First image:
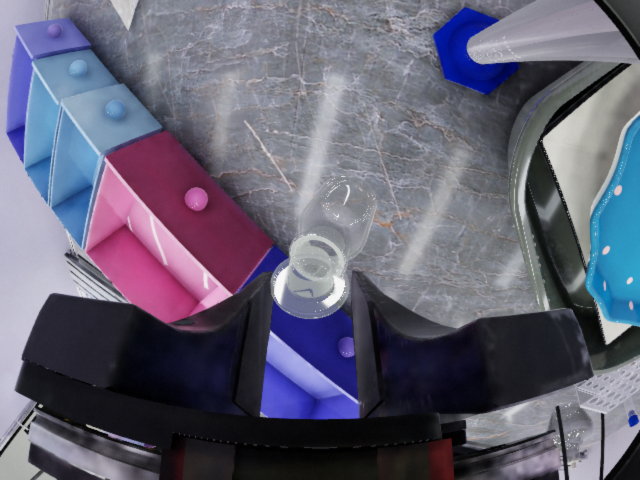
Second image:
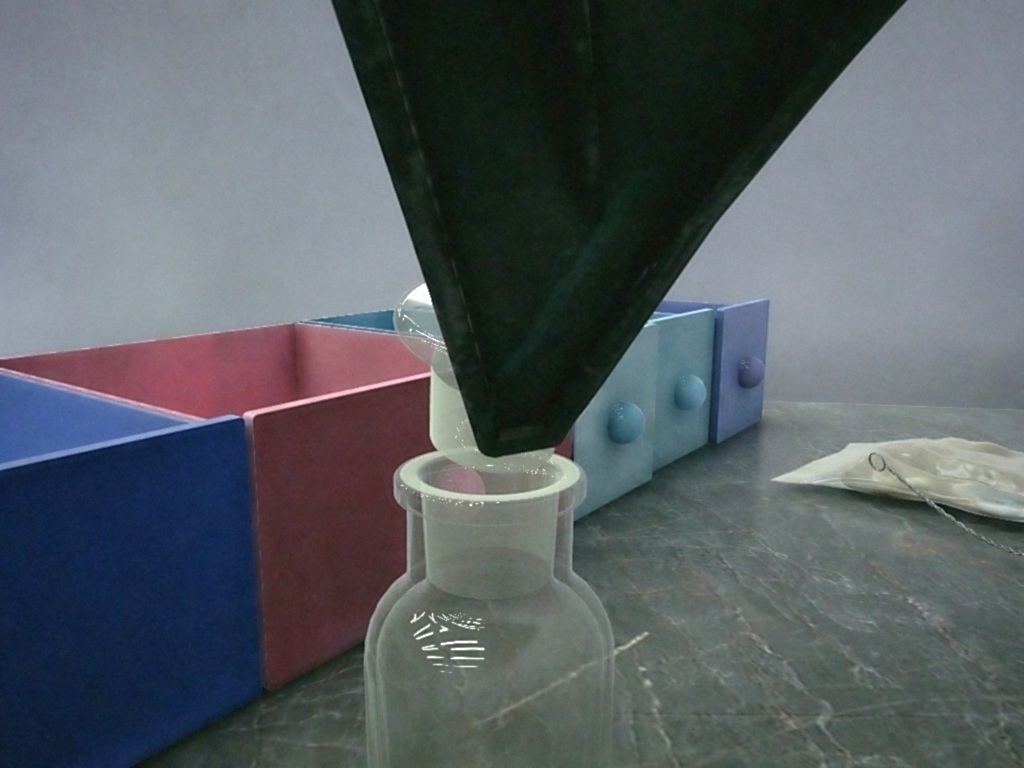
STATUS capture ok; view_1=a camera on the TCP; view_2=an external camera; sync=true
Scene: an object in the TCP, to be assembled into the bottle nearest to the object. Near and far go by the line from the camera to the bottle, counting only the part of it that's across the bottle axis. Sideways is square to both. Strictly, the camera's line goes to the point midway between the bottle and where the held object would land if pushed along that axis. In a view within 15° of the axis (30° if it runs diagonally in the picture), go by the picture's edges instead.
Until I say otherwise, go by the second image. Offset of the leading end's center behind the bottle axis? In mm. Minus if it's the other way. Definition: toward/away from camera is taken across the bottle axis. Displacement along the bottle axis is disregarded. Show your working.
The second image: leading end at [492, 437], bottle at [490, 471]
The first image: leading end at [310, 264], bottle at [317, 259]
Let g be the gap along the axis, d the offset away from the second image's camera, and s the offset to the right in the second image
s ≈ 0.4 mm
In the second image it looks 6.0 mm out along the axis: 0.95 g + 0.3 d = 6.0
In the first image it looks -2.0 mm across the axis (right is positive): -0.97 d - 0.26 s = -2.0
Solving: g = 5.7 mm, d = 2.0 mm
So: +2.0
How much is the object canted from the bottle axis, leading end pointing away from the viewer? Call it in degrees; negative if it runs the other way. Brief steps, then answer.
If it were straight, the object would be seen about 75° from end-on
It's seen about 58° from end-on
Its back end leans 75 - 58 = 17° toward the viewer, so its leading end points away from the viewer
So: +17
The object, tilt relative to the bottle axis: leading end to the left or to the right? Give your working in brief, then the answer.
Leading end at [492, 437]
10 mm back along its center line: [500, 388]
If it were straight, that would be at [492, 382]
The difference has a component of 7.2 px to the right
At about 5.77 px/mm, that's 7.2 / 5.77 = 1.2 mm
Its back end leans asin(1.2 / 10) = 7° that way, so its leading end points to the left
So: left
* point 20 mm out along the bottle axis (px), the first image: [305, 282]
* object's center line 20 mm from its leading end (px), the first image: [309, 285]
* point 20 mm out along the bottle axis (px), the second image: [490, 359]
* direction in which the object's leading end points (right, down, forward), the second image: [-0.14, 0.87, 0.47]
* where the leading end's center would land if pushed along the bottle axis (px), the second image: [492, 467]
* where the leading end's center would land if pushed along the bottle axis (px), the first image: [313, 258]
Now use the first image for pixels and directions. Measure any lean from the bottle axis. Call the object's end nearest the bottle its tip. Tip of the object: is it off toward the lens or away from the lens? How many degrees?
Away from the lens, 12°
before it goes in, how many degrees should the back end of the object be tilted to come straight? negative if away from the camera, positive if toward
-12°
